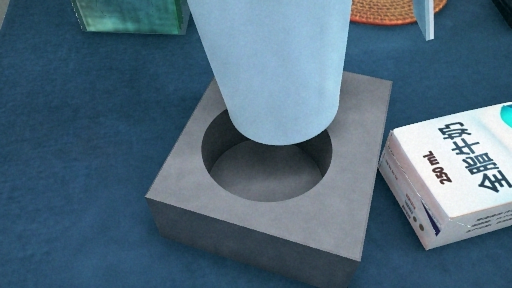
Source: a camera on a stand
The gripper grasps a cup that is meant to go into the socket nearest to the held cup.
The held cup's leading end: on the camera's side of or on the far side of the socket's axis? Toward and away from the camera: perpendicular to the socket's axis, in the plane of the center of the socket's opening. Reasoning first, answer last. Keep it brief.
Lower end at (282, 101), socket at (266, 145)
Gap along the axis ≈ 4.6 mm
Pushed straight in, it lands at (282, 107)
Its miss has a component of 38.8 px away from the camera
Scale that way ≈ 1.28 px/mm
Offset = 38.8 / 1.28 = 30.3 mm
So: Far side

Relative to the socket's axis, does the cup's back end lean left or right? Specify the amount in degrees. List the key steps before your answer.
Lower end at (282, 101)
50 mm back along its center line: (274, 33)
If it were straight, that would be at (287, 33)
The difference has a component of 12.9 px left
At about 1.97 px/mm, that's 12.9 / 1.97 = 6.5 mm
Its back end leans asin(6.5 / 50) = 7° that way, so its lower end points right
So: Left, 7 degrees

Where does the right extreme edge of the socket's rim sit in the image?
(332, 148)

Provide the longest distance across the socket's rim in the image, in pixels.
131 px

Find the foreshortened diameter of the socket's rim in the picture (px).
103 px

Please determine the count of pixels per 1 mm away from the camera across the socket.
1.4
